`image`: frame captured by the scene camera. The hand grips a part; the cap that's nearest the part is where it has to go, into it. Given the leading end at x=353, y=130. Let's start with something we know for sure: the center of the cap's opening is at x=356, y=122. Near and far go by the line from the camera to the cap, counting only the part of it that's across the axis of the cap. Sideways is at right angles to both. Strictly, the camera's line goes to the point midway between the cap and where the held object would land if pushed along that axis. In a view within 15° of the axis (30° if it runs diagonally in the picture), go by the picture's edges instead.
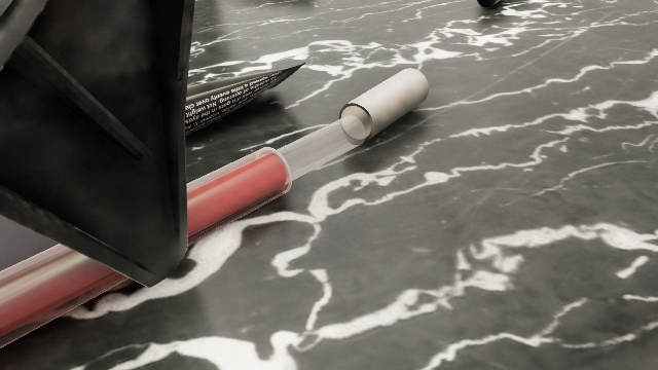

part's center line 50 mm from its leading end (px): x=240, y=187
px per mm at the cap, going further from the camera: 2.3
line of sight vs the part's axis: 46.1°
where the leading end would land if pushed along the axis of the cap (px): x=356, y=128

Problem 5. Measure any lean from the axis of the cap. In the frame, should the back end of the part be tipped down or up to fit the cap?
down

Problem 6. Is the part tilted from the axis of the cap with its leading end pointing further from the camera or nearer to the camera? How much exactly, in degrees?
nearer, 5.6°

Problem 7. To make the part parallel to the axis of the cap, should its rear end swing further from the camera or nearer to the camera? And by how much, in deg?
nearer, 5.6°

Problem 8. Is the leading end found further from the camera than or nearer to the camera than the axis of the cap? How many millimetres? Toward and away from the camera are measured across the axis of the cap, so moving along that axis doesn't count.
further, 1.2 mm

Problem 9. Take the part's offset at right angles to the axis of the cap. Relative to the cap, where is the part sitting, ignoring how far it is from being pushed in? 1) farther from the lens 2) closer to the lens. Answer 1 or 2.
1
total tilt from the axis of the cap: 7.2°
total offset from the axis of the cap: 2.1 mm
